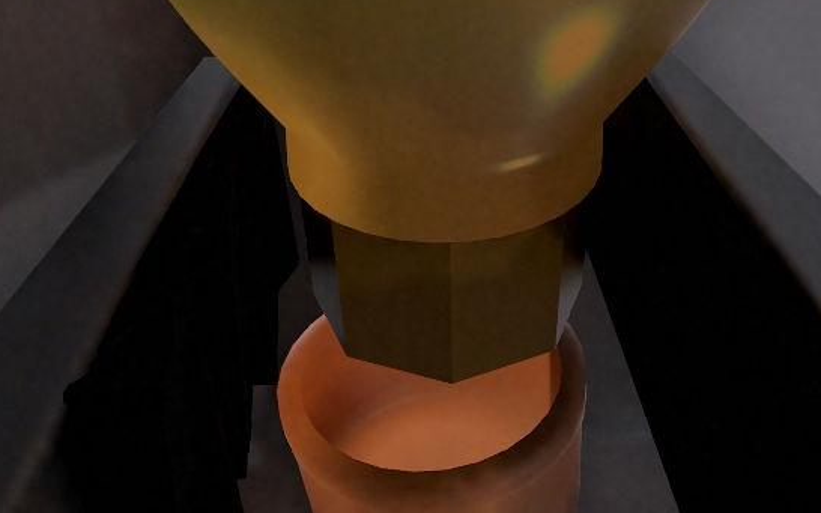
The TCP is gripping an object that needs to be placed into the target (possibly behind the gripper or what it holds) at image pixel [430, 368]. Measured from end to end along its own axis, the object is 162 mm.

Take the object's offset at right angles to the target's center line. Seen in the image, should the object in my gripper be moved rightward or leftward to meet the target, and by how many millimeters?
Leftward, 2.6 mm
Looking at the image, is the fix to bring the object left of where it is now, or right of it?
The fix is to bring it left.
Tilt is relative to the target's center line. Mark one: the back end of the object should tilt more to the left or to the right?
left
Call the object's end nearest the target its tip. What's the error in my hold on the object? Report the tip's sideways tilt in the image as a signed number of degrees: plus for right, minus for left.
-4°
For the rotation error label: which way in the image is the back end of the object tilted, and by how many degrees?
Right, 4°
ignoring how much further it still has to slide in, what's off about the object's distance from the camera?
it's too far
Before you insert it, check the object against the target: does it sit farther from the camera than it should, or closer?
Farther
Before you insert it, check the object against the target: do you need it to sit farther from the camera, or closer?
Closer
